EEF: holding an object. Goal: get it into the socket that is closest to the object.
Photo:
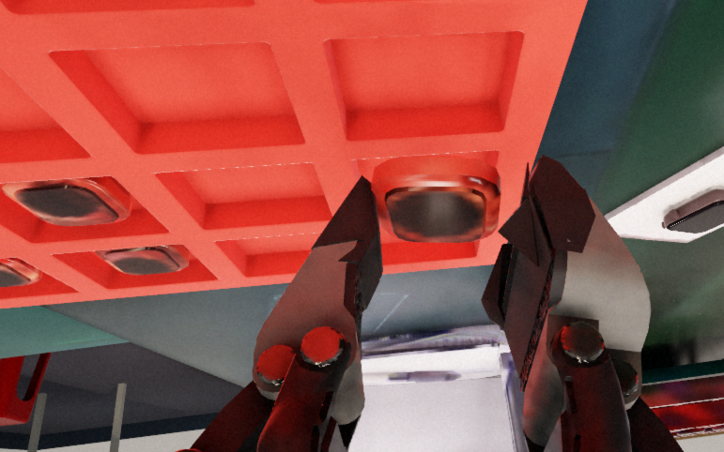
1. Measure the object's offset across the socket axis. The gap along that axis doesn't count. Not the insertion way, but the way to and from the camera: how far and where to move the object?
0.8 mm closer to the camera
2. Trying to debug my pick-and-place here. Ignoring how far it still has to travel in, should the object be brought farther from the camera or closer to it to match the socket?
Closer
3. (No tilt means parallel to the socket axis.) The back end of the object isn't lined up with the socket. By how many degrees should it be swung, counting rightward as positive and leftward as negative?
+8°
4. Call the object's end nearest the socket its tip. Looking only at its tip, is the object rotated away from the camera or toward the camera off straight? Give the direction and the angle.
Away from the camera, 3°
